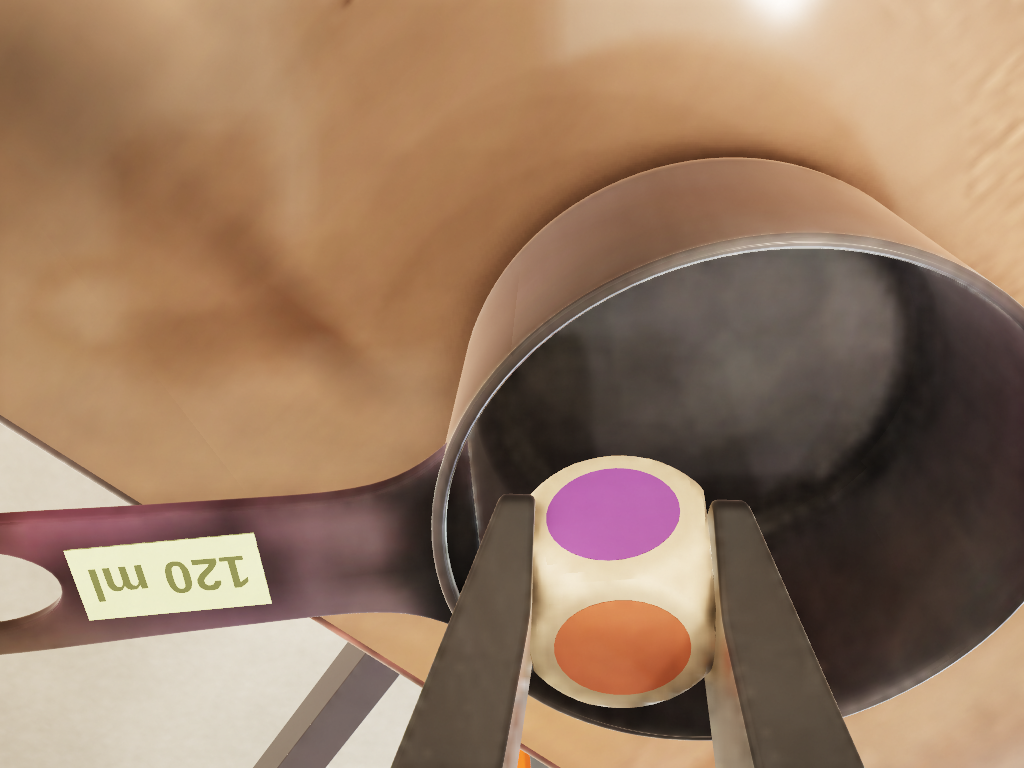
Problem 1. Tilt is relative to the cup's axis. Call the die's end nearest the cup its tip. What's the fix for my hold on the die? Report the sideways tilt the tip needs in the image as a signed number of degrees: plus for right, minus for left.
-6°
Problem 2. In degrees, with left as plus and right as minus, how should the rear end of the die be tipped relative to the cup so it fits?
-6°
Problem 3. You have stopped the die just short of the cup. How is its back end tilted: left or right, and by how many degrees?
Left, 6°
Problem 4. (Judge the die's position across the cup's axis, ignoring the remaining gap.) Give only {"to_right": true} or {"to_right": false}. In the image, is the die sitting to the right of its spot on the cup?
{"to_right": false}
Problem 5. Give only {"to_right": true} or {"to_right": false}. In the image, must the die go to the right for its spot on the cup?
{"to_right": true}
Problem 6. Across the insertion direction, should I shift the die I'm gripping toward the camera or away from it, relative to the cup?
I should shift it away from the camera.
